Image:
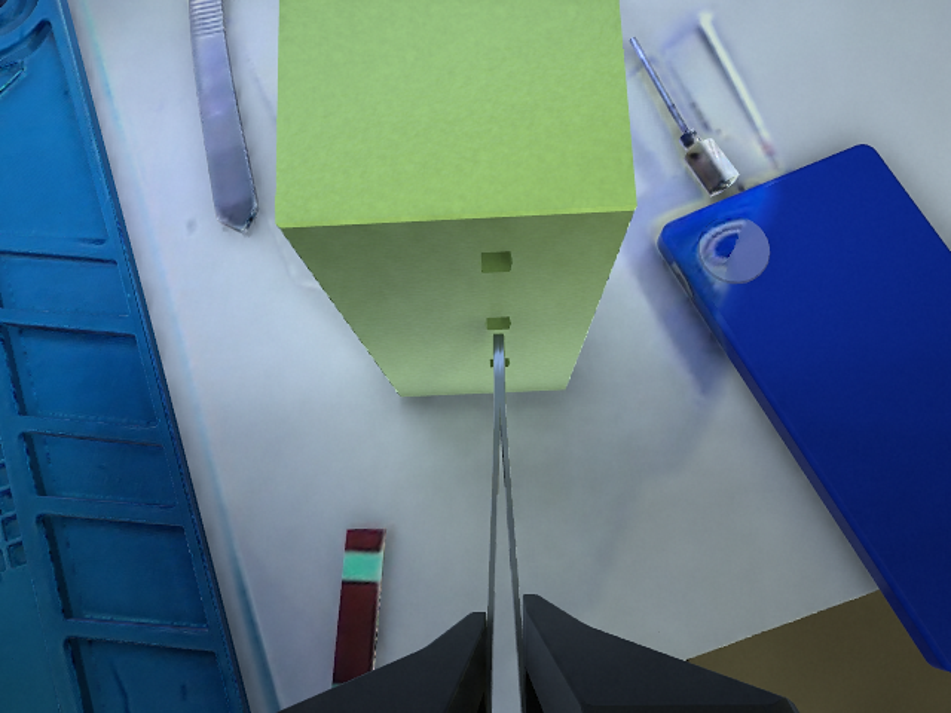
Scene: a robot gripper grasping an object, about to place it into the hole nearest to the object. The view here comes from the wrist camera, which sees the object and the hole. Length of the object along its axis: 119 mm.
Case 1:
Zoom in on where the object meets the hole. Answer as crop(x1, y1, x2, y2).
crop(350, 280, 570, 500)
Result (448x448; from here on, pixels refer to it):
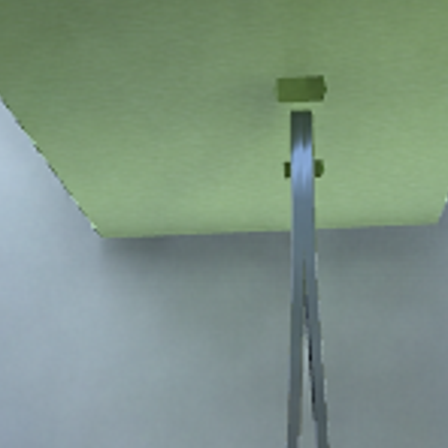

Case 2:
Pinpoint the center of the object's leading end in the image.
[301, 115]

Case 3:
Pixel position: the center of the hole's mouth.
[300, 89]

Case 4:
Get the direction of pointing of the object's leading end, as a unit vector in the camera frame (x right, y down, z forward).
[-0.01, -0.94, 0.35]

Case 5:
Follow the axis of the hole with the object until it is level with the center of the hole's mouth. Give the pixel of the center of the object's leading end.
[299, 85]

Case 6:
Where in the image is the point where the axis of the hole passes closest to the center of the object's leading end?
[301, 119]

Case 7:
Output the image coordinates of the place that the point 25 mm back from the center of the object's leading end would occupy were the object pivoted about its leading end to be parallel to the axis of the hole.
[312, 365]

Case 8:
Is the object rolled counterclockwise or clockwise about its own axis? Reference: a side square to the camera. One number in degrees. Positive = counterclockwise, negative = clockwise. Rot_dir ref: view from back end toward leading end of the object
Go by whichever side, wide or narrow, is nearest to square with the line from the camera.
0

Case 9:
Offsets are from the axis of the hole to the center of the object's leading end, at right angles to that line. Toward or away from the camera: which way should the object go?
Away from the camera

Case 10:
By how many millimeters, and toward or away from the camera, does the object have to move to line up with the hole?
1.8 mm away from the camera.

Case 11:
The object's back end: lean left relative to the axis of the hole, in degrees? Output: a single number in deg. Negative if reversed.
1

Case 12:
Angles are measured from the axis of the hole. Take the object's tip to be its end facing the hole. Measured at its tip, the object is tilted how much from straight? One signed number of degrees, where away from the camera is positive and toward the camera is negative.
+8°
